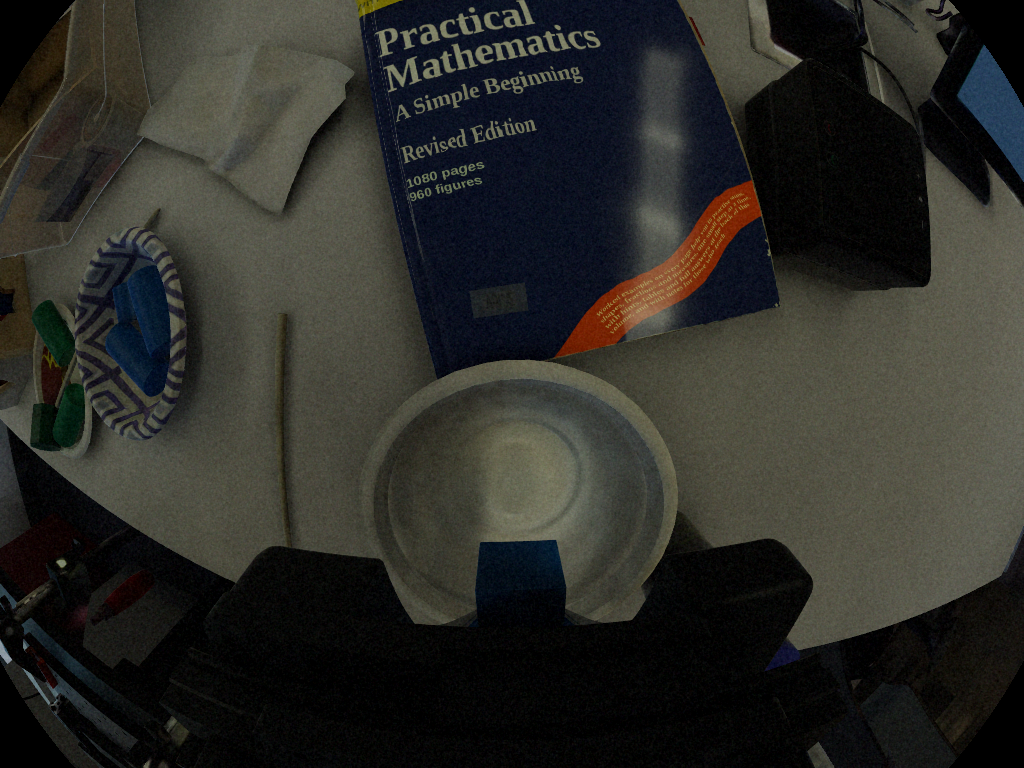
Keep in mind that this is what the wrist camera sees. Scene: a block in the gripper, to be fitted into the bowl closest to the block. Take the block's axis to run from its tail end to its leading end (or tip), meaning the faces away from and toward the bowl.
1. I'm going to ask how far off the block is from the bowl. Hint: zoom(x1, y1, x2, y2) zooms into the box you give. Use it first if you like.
zoom(150, 140, 670, 660)
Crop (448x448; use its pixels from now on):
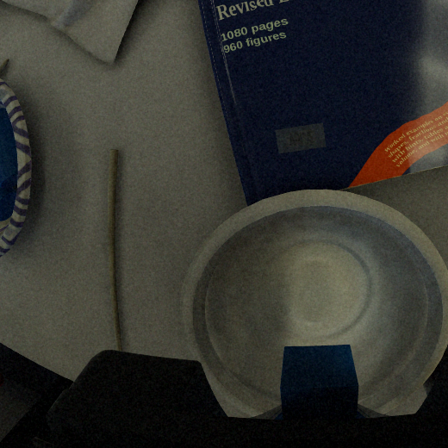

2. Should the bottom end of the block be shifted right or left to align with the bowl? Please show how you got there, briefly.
Leading end at (318, 394), bowl at (318, 331)
Gap along the axis ≈ 31.1 mm
Pushed straight in, it lands at (316, 359)
Its miss has a component of 3.3 px left
Scale that way ≈ 1.81 px/mm
Offset = 3.3 / 1.81 = 1.8 mm
=> right

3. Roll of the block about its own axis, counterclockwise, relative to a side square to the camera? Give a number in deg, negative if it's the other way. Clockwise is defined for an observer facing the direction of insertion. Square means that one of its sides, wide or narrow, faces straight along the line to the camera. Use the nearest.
-1

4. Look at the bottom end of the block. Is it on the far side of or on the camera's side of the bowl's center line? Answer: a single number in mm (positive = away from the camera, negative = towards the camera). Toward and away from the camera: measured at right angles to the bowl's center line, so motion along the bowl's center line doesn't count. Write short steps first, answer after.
Leading end at (318, 394), bowl at (318, 331)
Gap along the axis ≈ 31.1 mm
Pushed straight in, it lands at (316, 359)
Its miss has a component of 27.9 px away from the camera
Scale that way ≈ 1.49 px/mm
Offset = 27.9 / 1.49 = 18.7 mm
=> 18.7

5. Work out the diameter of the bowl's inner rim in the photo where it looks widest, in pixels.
249

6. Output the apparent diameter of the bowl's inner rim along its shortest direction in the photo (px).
213

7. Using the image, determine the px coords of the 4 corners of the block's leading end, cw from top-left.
(284, 345), (350, 343), (346, 433), (291, 434)

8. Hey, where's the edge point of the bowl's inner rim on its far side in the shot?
(323, 422)

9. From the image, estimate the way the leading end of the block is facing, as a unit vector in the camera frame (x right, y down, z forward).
[-0.02, -0.19, 0.98]

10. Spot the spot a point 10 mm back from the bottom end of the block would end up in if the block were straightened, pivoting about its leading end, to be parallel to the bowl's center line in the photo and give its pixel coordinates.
(318, 408)
